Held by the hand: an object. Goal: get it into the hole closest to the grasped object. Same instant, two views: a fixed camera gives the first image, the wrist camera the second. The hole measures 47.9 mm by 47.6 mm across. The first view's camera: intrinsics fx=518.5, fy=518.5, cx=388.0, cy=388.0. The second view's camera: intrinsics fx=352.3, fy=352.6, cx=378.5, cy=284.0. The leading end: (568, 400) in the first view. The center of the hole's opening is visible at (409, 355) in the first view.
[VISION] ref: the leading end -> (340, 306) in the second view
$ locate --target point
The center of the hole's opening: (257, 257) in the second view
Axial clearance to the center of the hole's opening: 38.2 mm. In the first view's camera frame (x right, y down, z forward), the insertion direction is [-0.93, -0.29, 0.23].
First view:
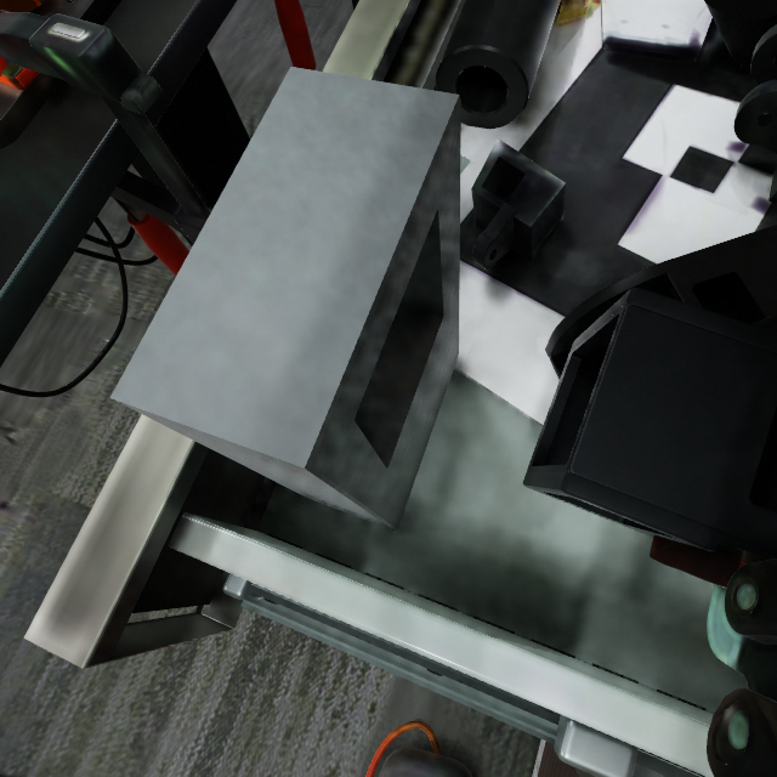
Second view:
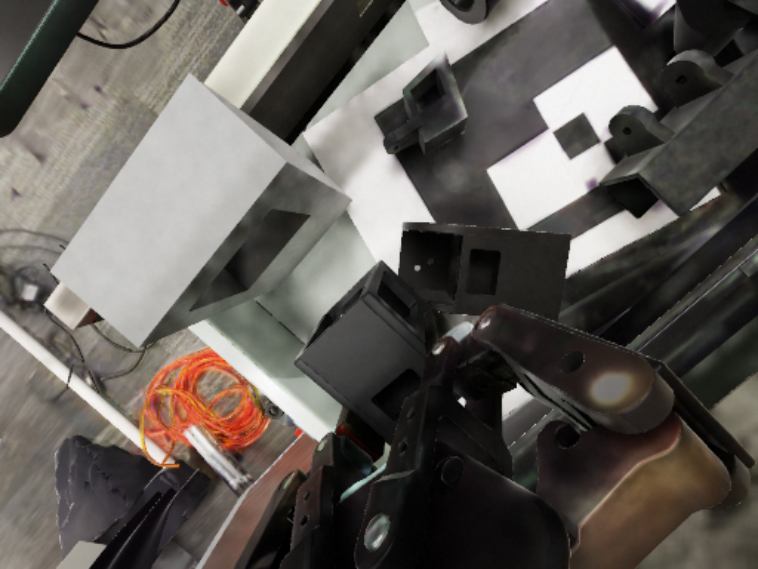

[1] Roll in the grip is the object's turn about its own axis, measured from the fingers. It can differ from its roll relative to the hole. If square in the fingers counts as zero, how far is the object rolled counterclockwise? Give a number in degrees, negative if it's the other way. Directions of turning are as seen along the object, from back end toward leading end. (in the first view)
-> 1
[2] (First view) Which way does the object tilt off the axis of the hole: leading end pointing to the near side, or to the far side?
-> near side
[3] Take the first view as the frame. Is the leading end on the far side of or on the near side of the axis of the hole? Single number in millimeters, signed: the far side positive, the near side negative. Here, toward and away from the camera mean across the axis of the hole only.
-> 12.0
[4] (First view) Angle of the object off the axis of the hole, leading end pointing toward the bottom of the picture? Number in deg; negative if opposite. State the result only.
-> -4
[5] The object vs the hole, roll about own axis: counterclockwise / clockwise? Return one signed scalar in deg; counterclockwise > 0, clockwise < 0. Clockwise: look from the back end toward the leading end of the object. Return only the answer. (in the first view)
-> 9
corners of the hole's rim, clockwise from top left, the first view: (438, 207), (443, 315), (387, 469), (353, 419)
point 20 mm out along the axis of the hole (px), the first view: (492, 379)
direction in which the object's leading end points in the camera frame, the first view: [-0.92, -0.36, 0.13]
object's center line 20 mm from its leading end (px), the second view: (373, 336)
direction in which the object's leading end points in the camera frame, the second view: [-0.72, -0.68, -0.15]
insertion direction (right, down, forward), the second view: [-0.74, -0.67, -0.04]
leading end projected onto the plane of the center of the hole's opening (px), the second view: (275, 247)
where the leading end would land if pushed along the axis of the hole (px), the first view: (419, 356)
